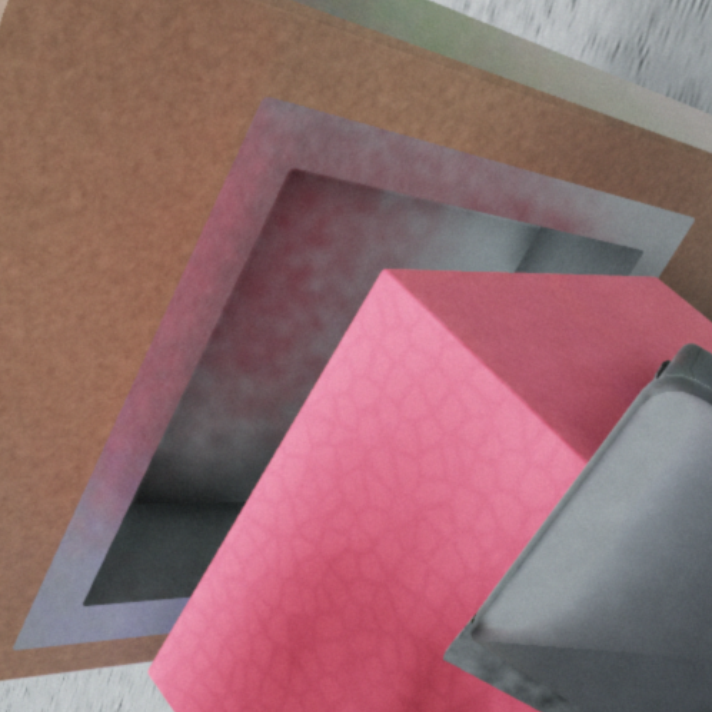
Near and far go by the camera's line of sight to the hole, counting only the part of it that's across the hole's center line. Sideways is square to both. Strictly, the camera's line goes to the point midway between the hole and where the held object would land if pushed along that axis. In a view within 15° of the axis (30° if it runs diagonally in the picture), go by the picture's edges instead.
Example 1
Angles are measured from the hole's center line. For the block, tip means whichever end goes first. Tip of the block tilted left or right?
Left
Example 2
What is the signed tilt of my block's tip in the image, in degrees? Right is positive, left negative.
-3.1°
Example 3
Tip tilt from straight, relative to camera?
10.5° toward the camera.
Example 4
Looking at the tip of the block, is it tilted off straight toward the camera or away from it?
Toward
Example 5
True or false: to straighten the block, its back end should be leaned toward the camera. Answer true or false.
true
